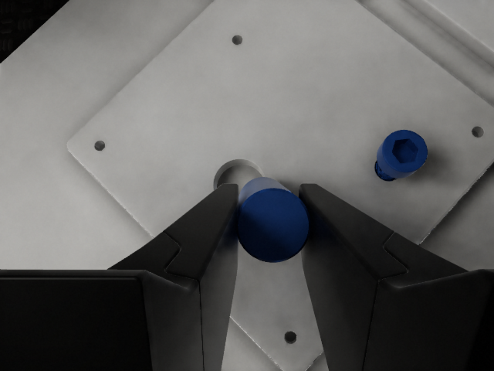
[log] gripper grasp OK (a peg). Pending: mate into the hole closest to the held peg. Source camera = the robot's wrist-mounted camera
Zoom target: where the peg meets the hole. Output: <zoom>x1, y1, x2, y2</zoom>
<zoom>130, 120, 320, 310</zoom>
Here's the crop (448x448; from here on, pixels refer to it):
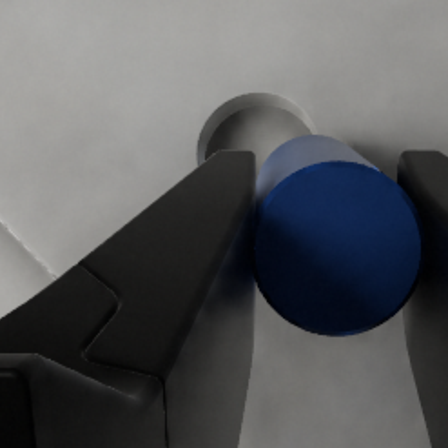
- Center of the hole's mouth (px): (257, 151)
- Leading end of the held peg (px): (313, 192)
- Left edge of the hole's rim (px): (197, 152)
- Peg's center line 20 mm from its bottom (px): (321, 210)
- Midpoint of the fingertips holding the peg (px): (314, 197)
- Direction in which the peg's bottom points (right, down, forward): [-0.01, -0.07, 1.00]
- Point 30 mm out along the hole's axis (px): (234, 97)
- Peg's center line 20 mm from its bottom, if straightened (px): (307, 164)
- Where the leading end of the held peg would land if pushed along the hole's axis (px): (314, 197)
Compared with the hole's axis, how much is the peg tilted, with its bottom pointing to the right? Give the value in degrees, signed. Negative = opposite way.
-4
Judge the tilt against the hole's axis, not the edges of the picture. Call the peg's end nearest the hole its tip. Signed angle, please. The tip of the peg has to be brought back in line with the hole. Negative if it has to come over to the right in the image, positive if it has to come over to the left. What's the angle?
-4°
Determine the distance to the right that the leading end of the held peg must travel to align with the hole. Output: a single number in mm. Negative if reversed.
-8.0
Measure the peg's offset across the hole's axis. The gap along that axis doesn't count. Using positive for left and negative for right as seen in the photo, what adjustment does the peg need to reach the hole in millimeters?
+8.0 mm
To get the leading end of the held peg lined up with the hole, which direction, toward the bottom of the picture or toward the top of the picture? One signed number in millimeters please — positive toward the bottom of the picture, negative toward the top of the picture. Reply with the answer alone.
-6.7
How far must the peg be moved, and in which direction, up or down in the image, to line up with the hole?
6.7 mm up
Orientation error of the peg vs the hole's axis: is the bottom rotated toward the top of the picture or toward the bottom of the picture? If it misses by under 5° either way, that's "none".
Up
